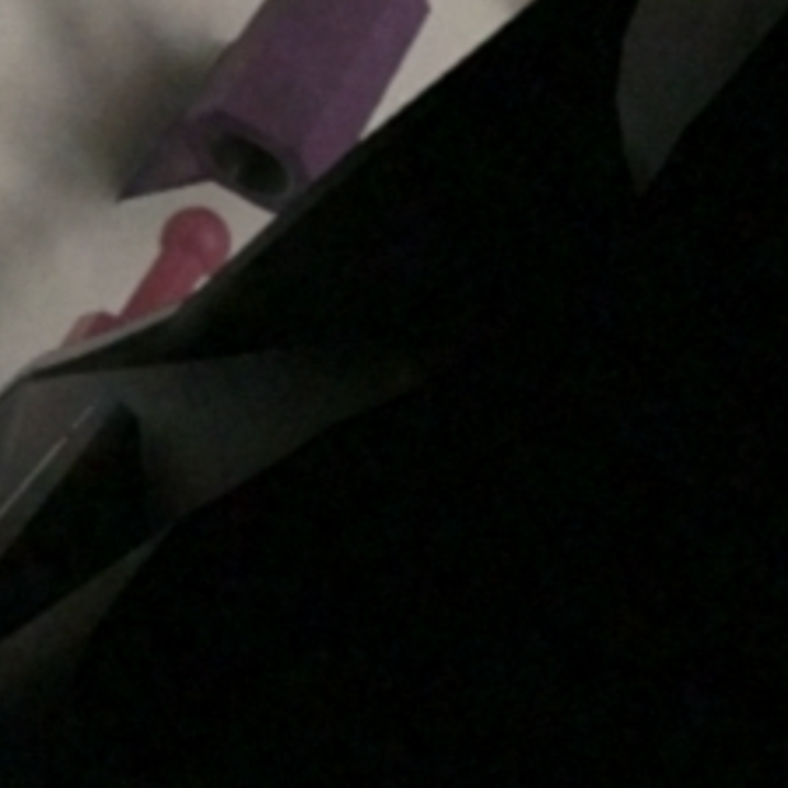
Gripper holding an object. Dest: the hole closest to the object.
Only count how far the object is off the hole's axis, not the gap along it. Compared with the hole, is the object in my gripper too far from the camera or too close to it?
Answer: It's too far from the camera.
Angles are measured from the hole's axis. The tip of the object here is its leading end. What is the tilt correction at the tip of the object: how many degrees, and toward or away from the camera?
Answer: 7° toward the camera
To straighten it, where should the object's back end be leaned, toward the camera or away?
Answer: It should be leaned away from the camera.
